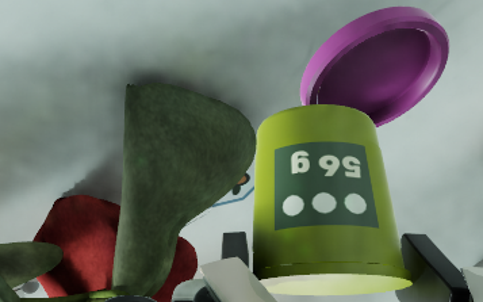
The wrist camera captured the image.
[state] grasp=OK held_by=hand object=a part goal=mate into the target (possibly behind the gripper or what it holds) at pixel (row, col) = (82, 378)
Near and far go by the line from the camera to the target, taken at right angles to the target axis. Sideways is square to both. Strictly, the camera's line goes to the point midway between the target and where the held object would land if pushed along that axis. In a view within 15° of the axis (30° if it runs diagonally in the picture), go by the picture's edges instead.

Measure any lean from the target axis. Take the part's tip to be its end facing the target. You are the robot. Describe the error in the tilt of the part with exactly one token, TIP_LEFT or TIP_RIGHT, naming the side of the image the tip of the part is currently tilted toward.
TIP_RIGHT
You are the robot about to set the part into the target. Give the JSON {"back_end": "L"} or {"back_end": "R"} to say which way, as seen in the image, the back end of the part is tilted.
{"back_end": "L"}
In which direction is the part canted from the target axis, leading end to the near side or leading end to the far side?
near side
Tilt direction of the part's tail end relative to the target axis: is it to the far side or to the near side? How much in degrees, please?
far side, 8.2°
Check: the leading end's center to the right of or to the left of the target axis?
left
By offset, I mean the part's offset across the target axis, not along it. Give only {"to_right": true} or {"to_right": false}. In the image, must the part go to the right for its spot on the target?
{"to_right": true}
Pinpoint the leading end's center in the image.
(315, 129)
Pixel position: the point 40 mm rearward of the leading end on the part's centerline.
(320, 254)
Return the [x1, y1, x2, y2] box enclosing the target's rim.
[318, 29, 439, 127]
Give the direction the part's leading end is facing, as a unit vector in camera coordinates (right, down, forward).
[0.01, -0.95, 0.30]
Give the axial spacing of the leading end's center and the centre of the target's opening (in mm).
9.6 mm
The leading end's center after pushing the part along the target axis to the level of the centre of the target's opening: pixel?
(304, 107)
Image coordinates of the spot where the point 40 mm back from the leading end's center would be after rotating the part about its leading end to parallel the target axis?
(367, 234)
